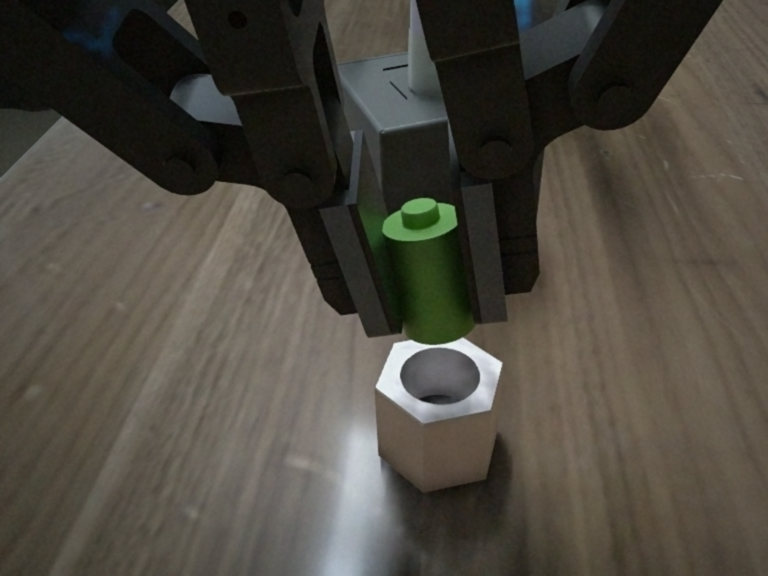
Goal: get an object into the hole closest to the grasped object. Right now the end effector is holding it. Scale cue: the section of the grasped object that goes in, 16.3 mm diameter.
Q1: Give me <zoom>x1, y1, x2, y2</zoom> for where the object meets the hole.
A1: <zoom>250, 150, 620, 520</zoom>
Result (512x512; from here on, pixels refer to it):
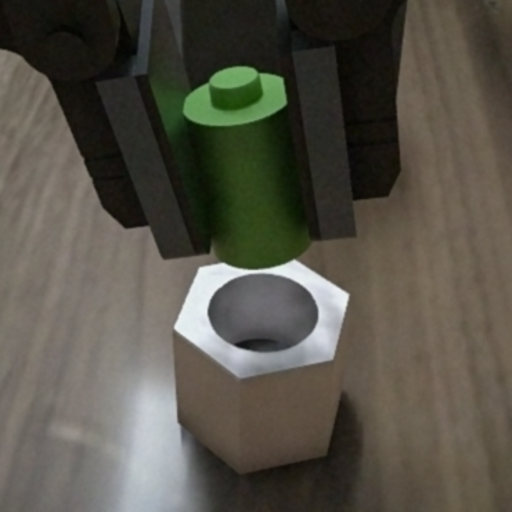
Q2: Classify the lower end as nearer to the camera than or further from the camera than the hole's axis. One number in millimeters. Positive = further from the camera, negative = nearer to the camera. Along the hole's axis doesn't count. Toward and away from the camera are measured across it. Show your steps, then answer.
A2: Lower end at [263, 239], hole at [262, 311]
Gap along the axis ≈ 20.9 mm
Pushed straight in, it lands at [261, 333]
Its miss has a component of 22.3 px nearer to the camera
Scale that way ≈ 4.27 px/mm
Offset = 22.3 / 4.27 = 5.2 mm
Answer: -5.2
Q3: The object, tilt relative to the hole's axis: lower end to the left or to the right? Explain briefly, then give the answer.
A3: Lower end at [263, 239]
20 mm back along its center line: [242, 126]
If it were straight, that would be at [265, 134]
The difference has a component of 23.1 px to the left
At about 6.97 px/mm, that's 23.1 / 6.97 = 3.3 mm
Its upper end leans asin(3.3 / 20) = 9° that way, so its lower end points to the right
Answer: Right
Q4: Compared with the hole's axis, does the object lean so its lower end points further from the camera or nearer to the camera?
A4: Nearer
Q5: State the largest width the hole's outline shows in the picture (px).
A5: 111
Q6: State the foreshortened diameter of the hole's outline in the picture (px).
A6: 79
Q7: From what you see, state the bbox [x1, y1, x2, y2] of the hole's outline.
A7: [207, 273, 318, 352]
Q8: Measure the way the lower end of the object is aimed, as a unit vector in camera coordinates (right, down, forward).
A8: [0.19, 0.84, 0.50]
